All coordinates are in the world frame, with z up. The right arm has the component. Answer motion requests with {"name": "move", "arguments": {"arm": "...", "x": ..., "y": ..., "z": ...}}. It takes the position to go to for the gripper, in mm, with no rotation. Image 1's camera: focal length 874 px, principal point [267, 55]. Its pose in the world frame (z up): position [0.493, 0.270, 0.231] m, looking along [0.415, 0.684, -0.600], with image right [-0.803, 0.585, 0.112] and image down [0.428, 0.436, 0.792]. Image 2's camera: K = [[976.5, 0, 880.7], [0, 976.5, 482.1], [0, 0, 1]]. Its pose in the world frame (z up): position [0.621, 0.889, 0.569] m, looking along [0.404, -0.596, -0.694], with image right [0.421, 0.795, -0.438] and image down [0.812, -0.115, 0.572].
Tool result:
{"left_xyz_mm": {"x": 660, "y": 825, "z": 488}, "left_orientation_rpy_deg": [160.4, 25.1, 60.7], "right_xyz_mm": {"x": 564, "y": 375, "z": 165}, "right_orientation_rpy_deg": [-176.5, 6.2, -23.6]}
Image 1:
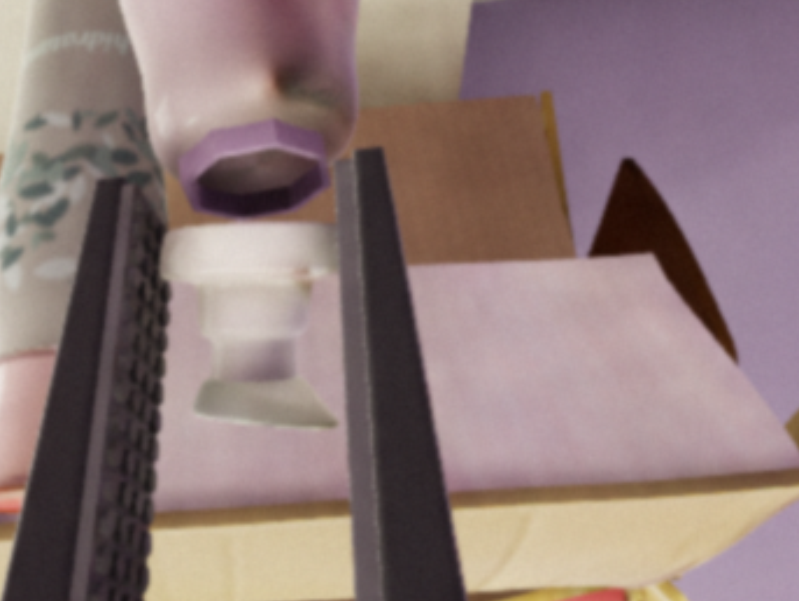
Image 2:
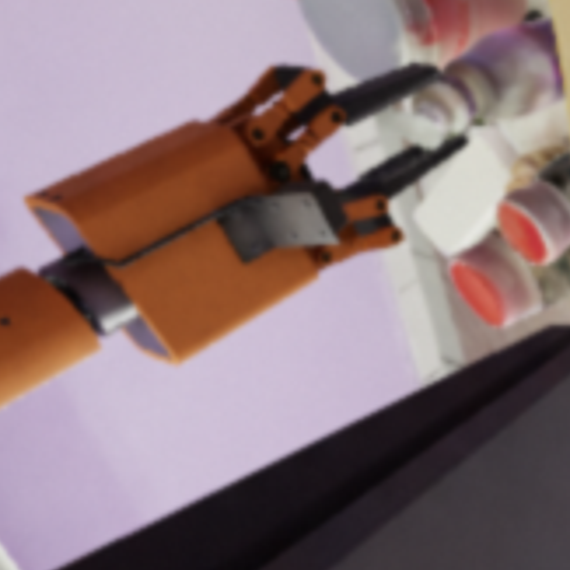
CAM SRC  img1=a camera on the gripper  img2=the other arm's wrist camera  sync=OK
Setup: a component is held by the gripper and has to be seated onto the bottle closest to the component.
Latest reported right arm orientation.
[-176.5, 6.2, -23.6]
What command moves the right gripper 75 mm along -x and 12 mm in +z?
{"name": "move", "arguments": {"arm": "right", "x": 489, "y": 375, "z": 177}}
